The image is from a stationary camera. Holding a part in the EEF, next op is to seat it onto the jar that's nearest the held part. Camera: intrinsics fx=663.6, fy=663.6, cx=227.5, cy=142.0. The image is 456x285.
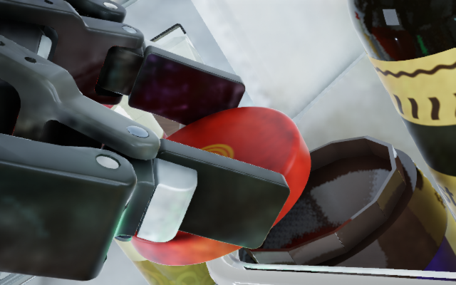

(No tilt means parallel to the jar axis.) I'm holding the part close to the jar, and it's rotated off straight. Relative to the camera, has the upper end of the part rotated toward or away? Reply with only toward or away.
toward
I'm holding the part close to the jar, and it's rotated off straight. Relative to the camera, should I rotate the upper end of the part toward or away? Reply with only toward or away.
away
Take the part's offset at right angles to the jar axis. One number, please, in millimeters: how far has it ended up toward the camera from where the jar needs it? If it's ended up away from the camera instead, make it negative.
-7 mm
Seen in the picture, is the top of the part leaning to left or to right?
right
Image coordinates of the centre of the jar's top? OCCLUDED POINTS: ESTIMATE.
(312, 189)
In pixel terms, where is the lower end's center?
(217, 191)
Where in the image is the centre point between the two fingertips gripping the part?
(266, 158)
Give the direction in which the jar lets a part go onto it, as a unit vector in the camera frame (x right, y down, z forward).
[0.50, 0.80, 0.34]
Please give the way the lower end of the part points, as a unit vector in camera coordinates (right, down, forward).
[0.41, 0.76, 0.50]
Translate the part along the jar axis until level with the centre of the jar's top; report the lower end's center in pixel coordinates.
(238, 223)
